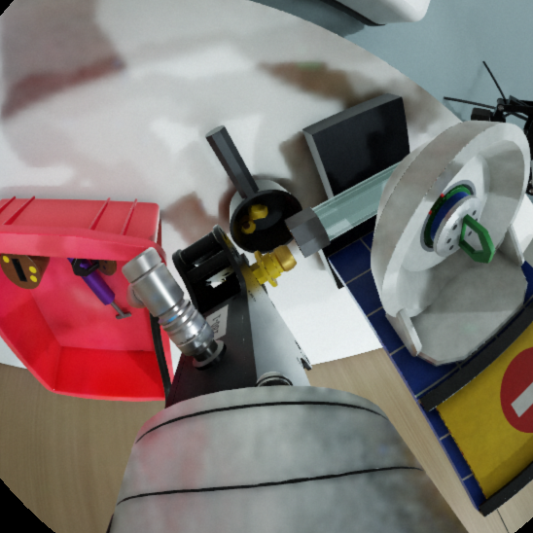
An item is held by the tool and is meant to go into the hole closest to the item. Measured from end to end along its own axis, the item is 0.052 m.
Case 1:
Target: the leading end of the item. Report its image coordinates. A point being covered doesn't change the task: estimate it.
(291, 254)
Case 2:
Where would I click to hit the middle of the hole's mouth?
(294, 239)
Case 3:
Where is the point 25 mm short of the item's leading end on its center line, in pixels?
(260, 272)
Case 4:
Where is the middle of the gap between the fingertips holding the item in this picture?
(244, 276)
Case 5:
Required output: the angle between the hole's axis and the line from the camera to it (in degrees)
89°
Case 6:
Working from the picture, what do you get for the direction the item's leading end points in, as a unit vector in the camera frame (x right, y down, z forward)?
[0.87, -0.50, -0.02]
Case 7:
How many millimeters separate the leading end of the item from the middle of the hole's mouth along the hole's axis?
6.4 mm
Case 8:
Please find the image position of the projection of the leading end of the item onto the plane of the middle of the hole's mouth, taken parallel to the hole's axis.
(300, 249)
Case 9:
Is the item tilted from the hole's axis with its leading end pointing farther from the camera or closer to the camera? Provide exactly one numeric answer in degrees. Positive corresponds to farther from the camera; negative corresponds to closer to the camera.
1
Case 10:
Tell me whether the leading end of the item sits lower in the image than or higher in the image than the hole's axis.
lower
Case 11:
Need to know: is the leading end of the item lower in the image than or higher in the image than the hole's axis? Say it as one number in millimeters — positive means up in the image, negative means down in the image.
-7.7
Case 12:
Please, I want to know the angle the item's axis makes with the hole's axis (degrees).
1°
